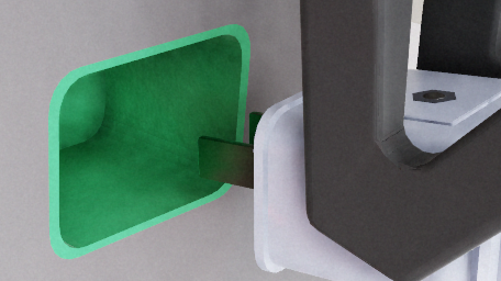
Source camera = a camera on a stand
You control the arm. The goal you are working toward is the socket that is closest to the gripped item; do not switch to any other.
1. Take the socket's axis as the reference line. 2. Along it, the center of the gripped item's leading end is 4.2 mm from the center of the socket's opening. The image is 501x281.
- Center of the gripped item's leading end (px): x=226, y=143
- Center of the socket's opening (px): x=154, y=139
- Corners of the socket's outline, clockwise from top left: x=58, y=82, x=244, y=28, x=231, y=185, x=59, y=257
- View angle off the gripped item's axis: 58°
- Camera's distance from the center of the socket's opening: 14.7 cm
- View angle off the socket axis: 50°
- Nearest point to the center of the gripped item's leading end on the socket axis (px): x=175, y=147
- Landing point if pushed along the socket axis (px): x=204, y=135
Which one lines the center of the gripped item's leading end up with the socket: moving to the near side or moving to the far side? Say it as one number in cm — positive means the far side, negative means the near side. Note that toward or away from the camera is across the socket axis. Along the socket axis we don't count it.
-1.07
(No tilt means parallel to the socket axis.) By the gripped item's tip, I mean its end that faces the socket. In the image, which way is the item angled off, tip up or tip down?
Tip down
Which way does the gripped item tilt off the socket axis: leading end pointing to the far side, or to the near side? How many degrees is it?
3° to the near side
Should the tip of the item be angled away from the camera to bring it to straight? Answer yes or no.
yes
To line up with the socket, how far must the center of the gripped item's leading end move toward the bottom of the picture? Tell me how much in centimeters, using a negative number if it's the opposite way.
0.31
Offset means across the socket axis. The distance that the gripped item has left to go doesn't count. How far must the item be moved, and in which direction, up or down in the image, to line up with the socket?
3.1 mm down
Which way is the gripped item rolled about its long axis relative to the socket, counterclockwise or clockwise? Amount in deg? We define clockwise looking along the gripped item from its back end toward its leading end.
0°
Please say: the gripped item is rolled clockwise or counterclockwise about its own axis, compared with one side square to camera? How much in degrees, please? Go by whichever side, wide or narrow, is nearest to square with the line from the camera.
23° counterclockwise
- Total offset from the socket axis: 1.11 cm
